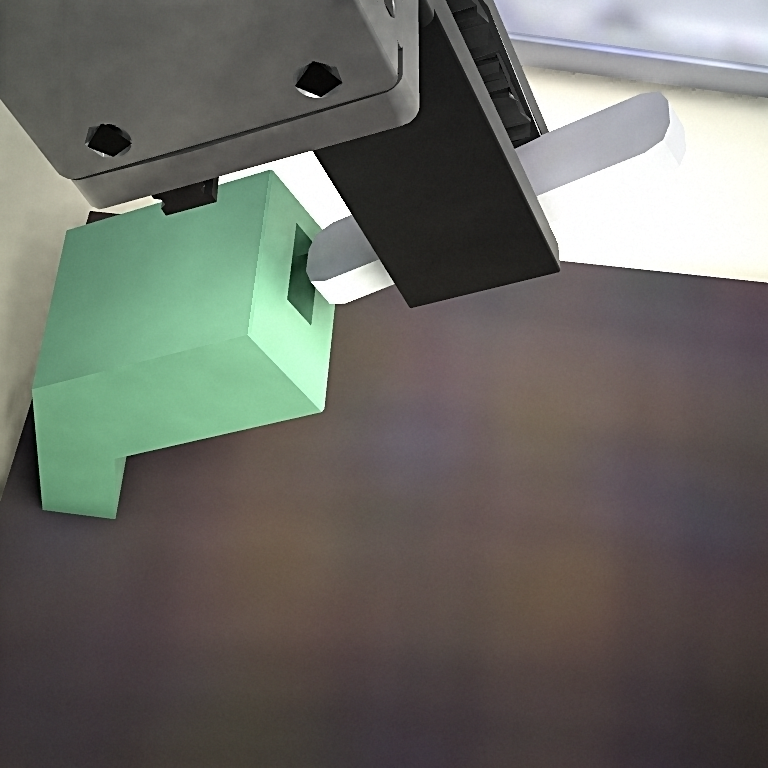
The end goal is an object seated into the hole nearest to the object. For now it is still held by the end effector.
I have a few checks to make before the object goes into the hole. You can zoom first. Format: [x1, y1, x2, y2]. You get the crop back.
[230, 30, 590, 390]
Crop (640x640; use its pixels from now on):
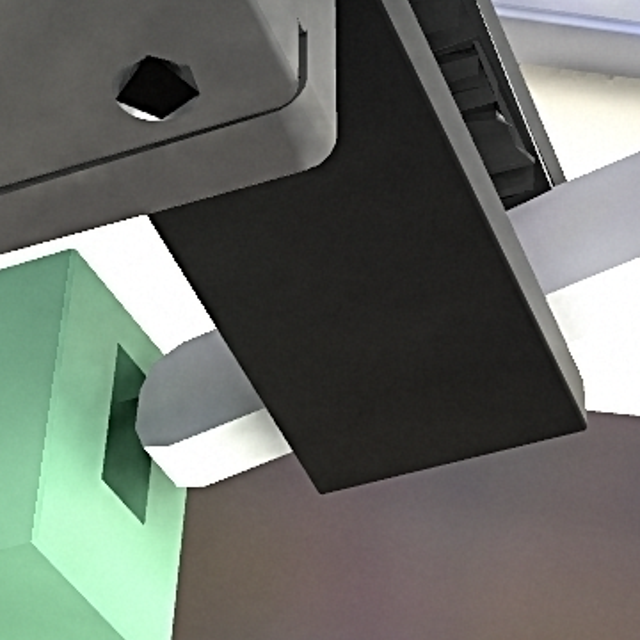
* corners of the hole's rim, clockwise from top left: (118,342), (159,391), (144,526), (101,478)
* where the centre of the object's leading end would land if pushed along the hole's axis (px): (133,434)

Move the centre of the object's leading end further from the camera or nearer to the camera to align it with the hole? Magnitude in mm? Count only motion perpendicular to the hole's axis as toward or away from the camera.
nearer, 0.4 mm
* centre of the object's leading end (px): (154,429)

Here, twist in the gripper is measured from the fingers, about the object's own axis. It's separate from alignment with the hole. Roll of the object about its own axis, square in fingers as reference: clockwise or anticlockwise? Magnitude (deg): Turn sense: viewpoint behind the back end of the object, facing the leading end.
clockwise, 6°
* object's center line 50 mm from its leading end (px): (566,262)

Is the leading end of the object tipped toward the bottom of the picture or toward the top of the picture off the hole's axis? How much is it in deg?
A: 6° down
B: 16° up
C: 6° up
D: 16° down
A

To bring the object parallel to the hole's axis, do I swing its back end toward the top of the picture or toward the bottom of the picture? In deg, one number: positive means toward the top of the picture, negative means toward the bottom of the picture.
-6

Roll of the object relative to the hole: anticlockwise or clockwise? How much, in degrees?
clockwise, 7°

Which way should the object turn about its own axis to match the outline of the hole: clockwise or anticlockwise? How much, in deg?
anticlockwise, 7°
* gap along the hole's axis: 2.7 mm
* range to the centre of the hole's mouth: 32.6 cm
